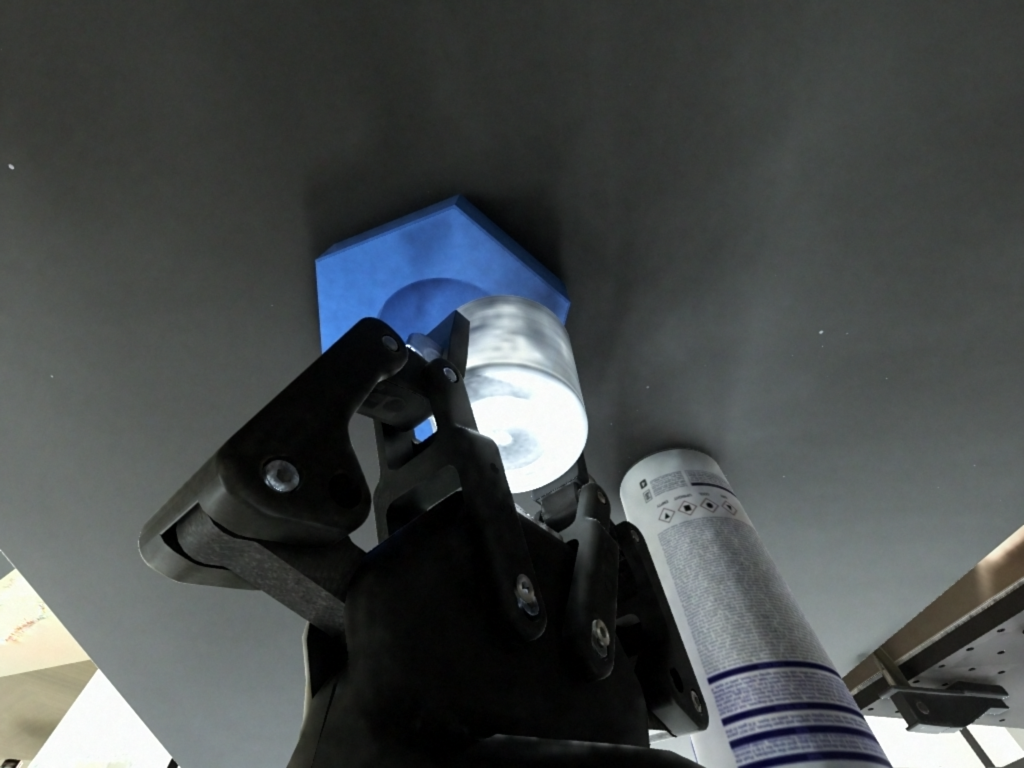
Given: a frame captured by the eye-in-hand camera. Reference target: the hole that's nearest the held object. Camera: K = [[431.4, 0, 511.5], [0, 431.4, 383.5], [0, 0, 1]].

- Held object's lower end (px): [497, 358]
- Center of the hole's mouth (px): [440, 346]
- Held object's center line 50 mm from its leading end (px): [495, 438]
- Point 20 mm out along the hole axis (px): [433, 371]
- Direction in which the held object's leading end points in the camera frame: [-0.01, -0.59, 0.80]
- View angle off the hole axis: 29.6°
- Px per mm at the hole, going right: 2.4
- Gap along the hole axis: 2.4 mm
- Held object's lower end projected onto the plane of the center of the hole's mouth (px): [497, 355]
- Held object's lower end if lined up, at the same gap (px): [439, 349]

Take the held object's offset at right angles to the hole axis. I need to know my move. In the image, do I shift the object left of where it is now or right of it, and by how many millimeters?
Left of it, 24.8 mm

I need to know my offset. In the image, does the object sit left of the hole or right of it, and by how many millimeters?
Right of it, 24.8 mm

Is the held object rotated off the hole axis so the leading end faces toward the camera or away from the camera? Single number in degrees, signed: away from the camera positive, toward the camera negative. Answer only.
-3.0

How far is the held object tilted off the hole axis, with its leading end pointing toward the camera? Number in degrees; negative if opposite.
3.0

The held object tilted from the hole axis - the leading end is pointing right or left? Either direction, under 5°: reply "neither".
neither

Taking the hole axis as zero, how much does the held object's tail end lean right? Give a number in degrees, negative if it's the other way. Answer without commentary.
0.8
